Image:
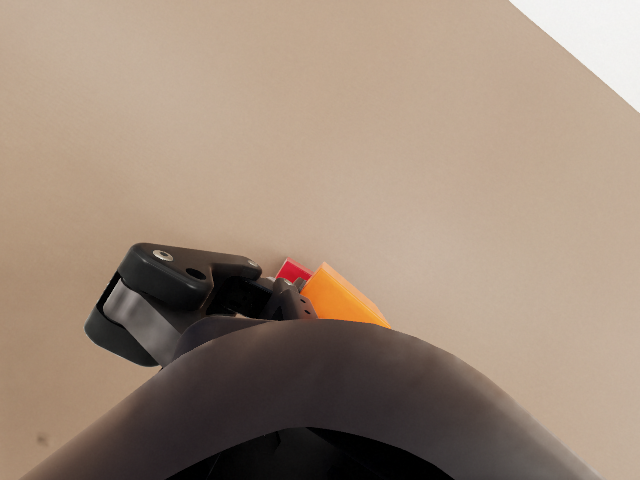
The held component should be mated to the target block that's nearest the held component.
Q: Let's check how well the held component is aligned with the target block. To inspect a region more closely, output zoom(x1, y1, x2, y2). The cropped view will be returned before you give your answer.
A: zoom(160, 210, 430, 480)
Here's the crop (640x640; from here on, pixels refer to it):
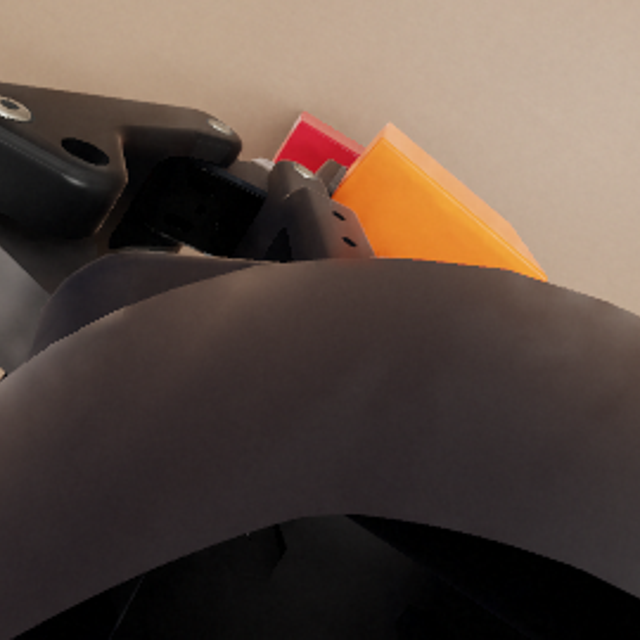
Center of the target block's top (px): (325, 223)
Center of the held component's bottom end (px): (398, 233)
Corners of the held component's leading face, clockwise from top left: (389, 121), (511, 225), (408, 346), (287, 241)
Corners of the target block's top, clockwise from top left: (300, 118), (428, 195), (350, 326), (218, 251)
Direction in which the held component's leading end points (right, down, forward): [0.05, 0.01, 1.00]
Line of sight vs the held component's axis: 15 degrees
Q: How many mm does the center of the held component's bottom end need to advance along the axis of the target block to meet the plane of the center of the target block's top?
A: Can't tell exactly from nearly end-on: probably 0 to 13 mm. A look from the side would help.
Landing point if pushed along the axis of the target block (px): (395, 226)
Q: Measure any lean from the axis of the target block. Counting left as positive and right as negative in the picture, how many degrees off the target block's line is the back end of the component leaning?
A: 9°
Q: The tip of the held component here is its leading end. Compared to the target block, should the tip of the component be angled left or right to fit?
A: Left.
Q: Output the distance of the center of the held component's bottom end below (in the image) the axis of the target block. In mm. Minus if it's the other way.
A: 1.7
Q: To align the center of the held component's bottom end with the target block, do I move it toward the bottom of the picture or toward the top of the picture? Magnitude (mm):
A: 1.7 mm up
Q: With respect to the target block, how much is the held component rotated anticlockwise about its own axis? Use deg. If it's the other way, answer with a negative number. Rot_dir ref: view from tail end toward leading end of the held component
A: -8
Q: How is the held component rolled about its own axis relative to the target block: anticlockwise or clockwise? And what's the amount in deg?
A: 8 degrees clockwise
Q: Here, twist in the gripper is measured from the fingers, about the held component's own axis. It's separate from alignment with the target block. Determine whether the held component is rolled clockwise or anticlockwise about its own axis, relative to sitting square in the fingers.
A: Clockwise
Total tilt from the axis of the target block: 9 degrees
